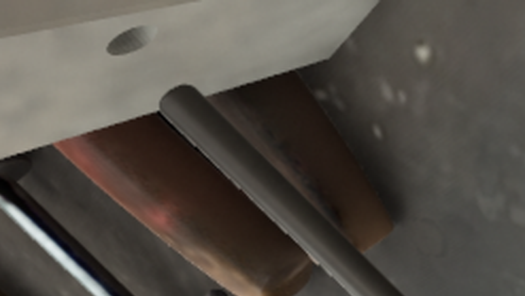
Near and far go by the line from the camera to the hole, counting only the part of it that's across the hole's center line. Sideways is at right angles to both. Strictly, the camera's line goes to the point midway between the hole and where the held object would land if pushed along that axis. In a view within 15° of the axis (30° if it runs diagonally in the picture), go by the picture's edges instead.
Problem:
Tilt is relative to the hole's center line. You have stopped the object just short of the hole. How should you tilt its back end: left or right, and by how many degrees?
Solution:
Left, 6.4°
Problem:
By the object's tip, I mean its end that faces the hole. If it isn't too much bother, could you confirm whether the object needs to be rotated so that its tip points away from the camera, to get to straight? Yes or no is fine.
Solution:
No
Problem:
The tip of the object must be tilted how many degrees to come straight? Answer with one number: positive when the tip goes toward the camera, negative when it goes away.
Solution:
+5.6°
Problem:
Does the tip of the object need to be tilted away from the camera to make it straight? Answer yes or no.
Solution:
no
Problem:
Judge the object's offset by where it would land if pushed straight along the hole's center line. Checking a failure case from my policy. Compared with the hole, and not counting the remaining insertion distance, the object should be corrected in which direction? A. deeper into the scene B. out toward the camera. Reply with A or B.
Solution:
A
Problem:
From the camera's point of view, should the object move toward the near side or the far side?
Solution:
Toward the far side.
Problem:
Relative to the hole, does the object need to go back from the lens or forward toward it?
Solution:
Back from the lens, 4.0 mm.
